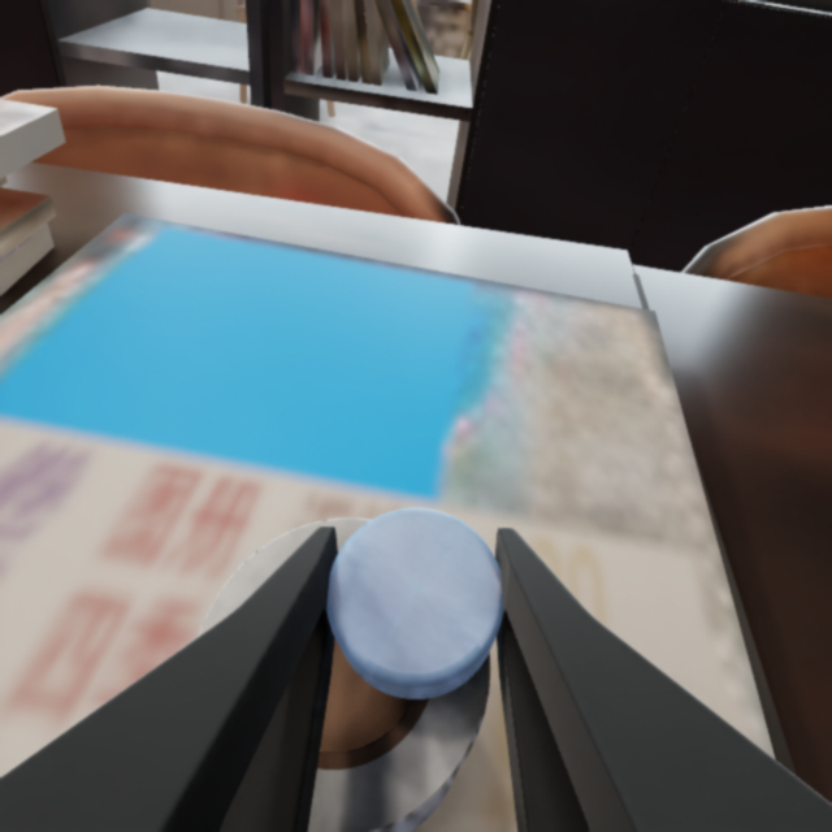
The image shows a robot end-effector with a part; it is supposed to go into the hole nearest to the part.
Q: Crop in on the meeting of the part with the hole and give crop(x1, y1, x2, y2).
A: crop(140, 362, 610, 832)
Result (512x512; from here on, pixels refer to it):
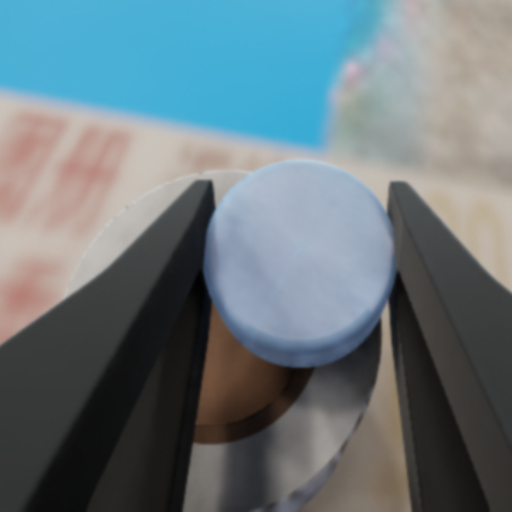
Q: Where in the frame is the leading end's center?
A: (301, 272)
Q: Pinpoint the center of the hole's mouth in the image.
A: (217, 323)
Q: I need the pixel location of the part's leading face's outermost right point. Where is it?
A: (389, 271)
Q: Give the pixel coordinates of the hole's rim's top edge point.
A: (222, 234)
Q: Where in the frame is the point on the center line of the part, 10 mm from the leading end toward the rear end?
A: (300, 257)
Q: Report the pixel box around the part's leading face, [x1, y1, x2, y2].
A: [213, 188, 388, 368]
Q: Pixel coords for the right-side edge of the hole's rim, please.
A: (306, 322)
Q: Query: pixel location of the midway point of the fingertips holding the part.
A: (301, 206)
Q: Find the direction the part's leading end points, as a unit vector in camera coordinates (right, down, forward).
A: [0.01, 0.52, 0.85]
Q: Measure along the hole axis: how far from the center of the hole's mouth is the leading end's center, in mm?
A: Hard to tell when looking along the axis: roughly 0 to 11 mm. A look from the side would help.
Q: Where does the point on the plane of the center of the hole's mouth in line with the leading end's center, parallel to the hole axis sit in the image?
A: (301, 279)
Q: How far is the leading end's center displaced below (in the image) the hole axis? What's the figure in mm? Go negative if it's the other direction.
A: -7.5
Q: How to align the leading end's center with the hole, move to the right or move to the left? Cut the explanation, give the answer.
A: left
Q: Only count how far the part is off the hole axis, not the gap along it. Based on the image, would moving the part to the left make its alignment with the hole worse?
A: No
